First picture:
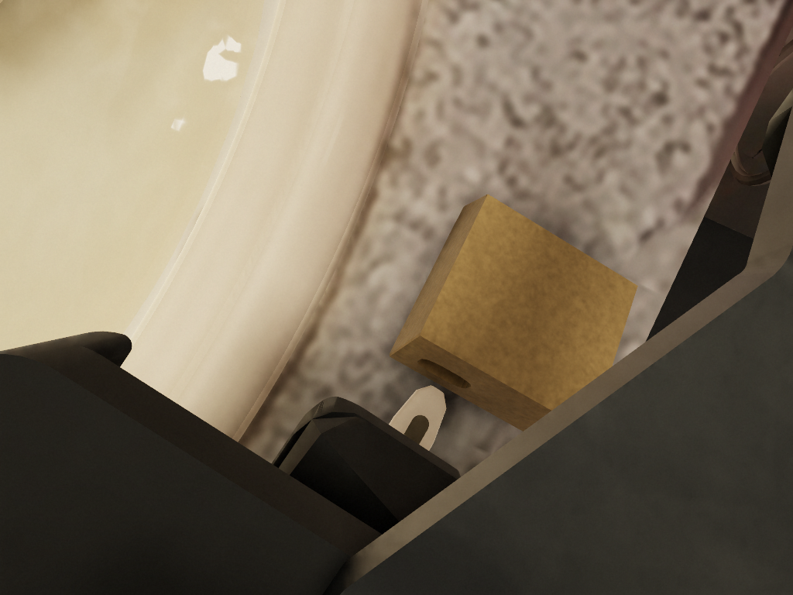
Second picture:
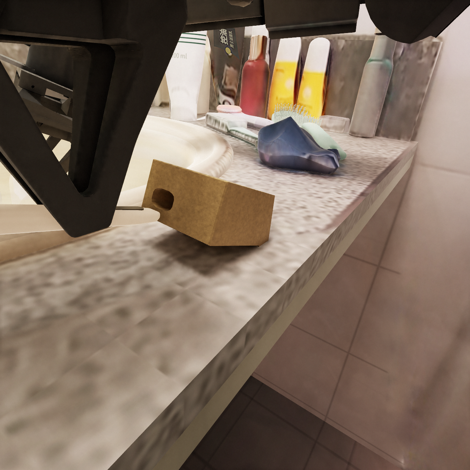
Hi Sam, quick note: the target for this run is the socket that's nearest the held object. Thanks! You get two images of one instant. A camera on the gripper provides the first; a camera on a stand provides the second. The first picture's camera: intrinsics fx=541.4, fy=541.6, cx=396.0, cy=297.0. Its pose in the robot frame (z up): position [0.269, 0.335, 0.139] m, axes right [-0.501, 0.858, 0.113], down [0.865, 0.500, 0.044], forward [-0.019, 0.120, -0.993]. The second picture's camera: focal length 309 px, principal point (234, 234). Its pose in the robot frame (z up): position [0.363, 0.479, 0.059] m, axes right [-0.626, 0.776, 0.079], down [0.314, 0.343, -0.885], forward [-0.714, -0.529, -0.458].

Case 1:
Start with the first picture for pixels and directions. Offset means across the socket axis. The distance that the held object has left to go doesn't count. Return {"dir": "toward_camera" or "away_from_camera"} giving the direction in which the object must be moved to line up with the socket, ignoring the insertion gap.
{"dir": "toward_camera"}
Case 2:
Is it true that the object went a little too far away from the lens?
Yes
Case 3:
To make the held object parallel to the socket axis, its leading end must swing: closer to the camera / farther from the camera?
farther
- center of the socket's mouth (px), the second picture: (162, 199)
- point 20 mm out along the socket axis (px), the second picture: (125, 193)
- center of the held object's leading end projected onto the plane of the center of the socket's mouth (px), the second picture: (161, 215)
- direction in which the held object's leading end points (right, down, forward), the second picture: [0.64, -0.08, 0.76]
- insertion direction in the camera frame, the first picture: [0.43, -0.82, 0.37]
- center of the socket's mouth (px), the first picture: (443, 373)
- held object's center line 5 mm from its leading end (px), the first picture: (427, 405)
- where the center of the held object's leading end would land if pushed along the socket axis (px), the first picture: (440, 381)
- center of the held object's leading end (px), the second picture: (157, 214)
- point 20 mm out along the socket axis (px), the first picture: (410, 447)
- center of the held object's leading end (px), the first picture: (436, 389)
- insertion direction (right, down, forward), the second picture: [0.56, 0.02, 0.83]
